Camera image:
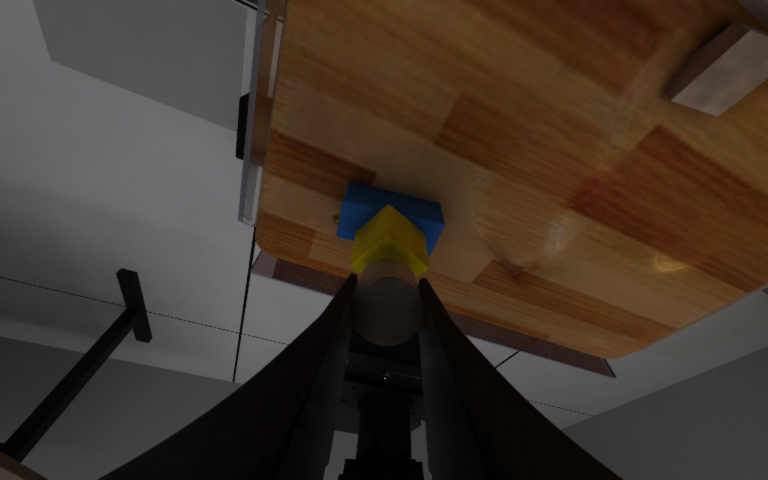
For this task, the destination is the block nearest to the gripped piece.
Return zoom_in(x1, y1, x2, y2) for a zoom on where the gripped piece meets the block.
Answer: zoom_in(310, 180, 500, 370)
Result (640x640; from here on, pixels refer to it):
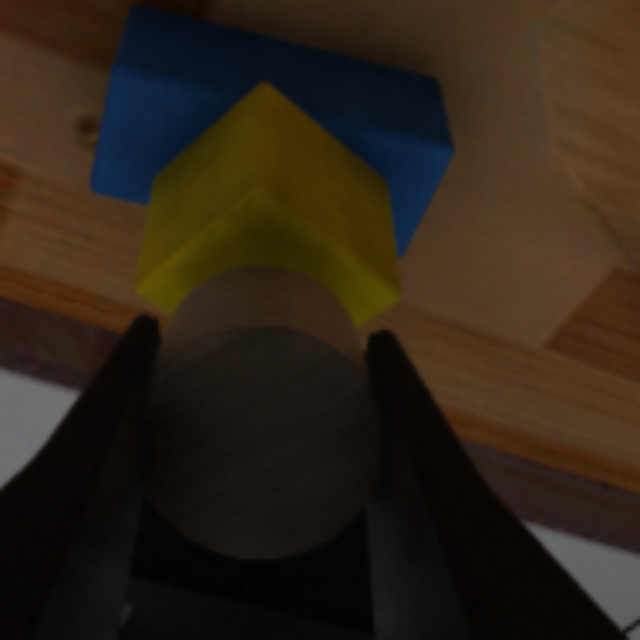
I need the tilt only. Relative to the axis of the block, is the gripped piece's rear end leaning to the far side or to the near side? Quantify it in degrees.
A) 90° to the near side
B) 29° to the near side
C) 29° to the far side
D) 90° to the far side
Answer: B
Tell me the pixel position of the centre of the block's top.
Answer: (267, 296)
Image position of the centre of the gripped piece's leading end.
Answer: (260, 362)
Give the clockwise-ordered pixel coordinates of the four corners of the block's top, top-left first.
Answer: (129, 293), (260, 187), (407, 300), (273, 386)
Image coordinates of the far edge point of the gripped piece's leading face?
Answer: (258, 456)
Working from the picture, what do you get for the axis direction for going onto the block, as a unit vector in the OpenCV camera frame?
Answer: [0.03, -0.63, 0.77]
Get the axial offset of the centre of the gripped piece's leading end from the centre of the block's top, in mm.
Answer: 14.0 mm
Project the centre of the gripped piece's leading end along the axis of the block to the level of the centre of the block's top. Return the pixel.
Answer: (263, 296)
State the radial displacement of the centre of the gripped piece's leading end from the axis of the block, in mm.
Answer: 0.7 mm
